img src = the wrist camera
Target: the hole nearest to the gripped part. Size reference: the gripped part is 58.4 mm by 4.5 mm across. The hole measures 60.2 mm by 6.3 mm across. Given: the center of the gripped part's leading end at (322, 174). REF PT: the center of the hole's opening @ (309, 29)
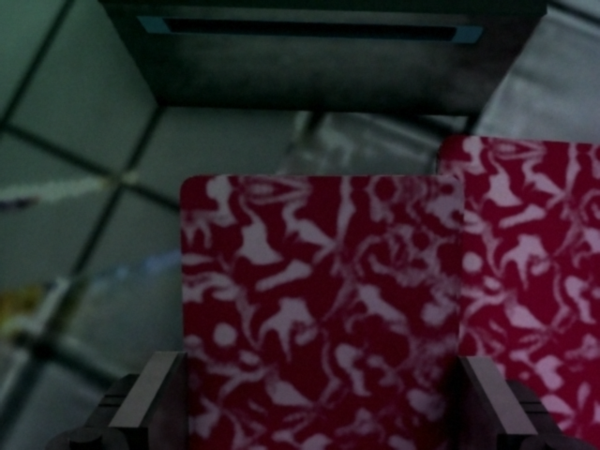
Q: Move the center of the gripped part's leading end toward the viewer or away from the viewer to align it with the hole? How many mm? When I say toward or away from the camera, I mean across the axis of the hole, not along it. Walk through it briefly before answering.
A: Leading end at (322, 174), hole at (309, 29)
Gap along the axis ≈ 29.3 mm
Pushed straight in, it lands at (327, 42)
Its miss has a component of 12.3 px away from the viewer
Scale that way ≈ 2.19 px/mm
Offset = 12.3 / 2.19 = 5.6 mm
Answer: Toward, 5.6 mm
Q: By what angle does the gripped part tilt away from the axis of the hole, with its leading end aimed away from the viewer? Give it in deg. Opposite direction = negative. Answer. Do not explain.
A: -20
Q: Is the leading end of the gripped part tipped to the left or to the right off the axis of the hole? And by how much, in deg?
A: Left, 2°
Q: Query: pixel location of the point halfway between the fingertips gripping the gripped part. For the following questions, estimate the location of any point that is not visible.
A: (321, 401)
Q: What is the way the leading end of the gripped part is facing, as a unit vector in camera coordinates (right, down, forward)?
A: [0.00, -0.99, -0.15]
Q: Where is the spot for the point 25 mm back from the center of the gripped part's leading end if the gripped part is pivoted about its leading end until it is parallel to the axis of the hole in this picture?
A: (317, 295)
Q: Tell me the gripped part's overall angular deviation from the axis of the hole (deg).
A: 20°
